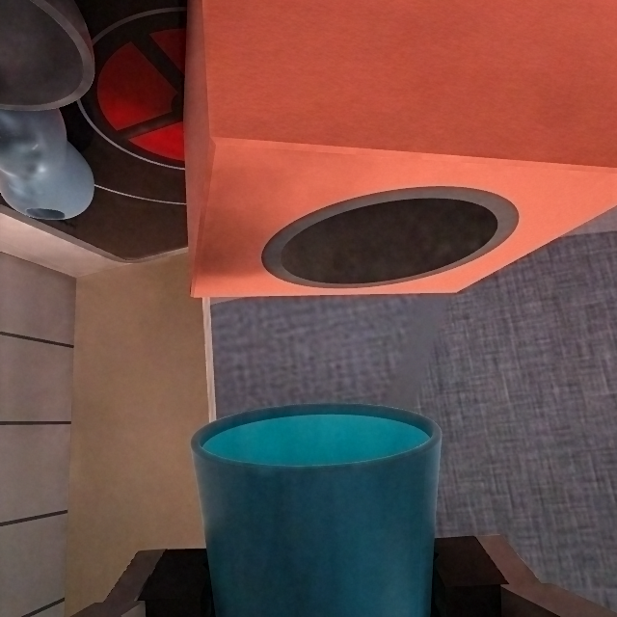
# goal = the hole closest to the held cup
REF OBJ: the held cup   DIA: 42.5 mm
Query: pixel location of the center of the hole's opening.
(385, 250)
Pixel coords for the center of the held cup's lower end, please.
(315, 426)
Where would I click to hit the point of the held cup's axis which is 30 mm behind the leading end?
(322, 598)
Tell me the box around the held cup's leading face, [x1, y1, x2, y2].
[191, 402, 440, 468]
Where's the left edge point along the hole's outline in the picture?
(281, 264)
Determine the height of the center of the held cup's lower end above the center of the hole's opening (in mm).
33.8 mm
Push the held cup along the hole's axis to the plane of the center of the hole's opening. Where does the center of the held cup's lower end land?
(296, 247)
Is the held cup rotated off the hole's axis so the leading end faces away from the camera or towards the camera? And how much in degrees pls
Towards, 14°
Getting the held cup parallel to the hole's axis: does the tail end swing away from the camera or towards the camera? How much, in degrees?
Towards, 14°
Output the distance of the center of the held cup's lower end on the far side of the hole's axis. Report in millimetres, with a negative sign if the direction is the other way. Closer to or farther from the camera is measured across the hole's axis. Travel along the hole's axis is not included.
-8.3
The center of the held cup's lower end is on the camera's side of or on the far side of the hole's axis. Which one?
Camera's side
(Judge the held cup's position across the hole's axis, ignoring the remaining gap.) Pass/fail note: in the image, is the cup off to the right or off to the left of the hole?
Off to the left
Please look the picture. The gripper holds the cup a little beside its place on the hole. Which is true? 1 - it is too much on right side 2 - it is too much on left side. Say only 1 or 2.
2
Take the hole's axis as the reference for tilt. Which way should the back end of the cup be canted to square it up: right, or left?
It should be canted right.
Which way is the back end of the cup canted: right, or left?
It's canted left.
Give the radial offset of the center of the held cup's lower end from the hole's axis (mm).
19.3 mm
